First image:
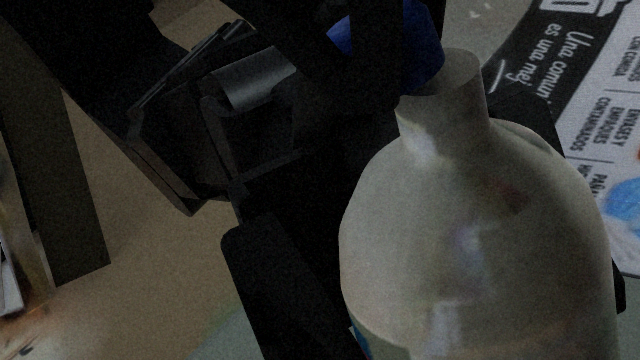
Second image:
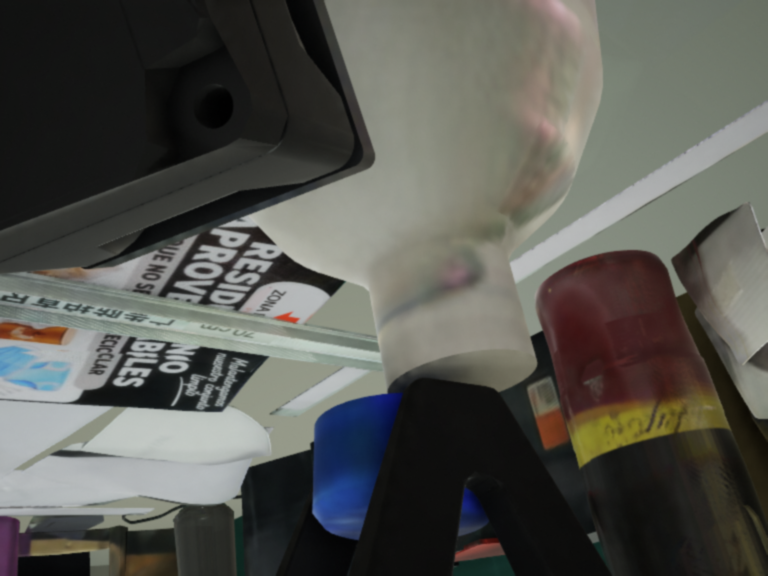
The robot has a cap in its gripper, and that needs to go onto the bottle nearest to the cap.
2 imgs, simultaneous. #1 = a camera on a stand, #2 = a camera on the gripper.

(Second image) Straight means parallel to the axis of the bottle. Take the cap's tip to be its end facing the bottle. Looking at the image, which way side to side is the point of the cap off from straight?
Right

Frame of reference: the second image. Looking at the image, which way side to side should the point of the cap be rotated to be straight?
Left

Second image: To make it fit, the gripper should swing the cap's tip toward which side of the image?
Left

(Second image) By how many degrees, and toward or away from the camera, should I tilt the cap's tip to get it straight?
6 degrees, toward the camera.

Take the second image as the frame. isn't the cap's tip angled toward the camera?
no

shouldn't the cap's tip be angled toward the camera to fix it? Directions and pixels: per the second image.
yes

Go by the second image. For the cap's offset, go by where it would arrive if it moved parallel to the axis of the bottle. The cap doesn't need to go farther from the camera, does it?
No, it doesn't.

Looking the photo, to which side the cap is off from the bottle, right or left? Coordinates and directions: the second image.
Left

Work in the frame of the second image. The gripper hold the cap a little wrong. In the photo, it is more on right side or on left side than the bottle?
Left side

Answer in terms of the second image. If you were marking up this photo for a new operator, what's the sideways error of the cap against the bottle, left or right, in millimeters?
Left, 11.0 mm
